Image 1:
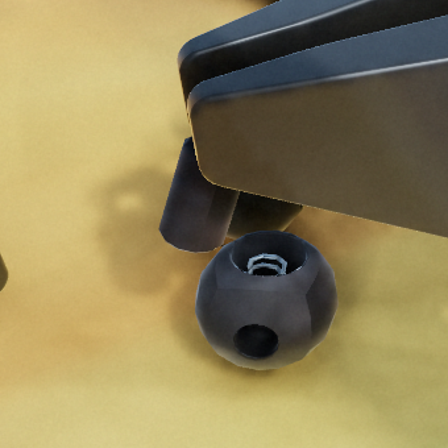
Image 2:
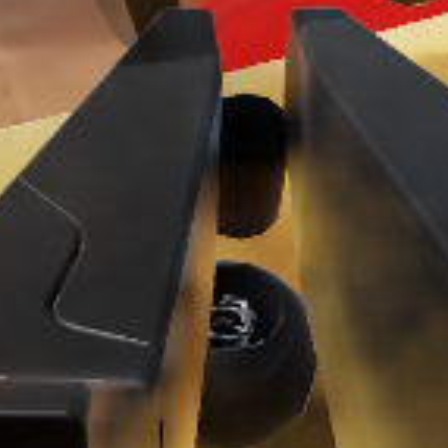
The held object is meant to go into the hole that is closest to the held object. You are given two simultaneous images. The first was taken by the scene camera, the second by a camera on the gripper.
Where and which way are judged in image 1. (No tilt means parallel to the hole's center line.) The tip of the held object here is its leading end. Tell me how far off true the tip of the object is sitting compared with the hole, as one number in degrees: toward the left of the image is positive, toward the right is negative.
14°

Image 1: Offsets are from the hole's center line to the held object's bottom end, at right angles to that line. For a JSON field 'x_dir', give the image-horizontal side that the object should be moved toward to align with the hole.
right
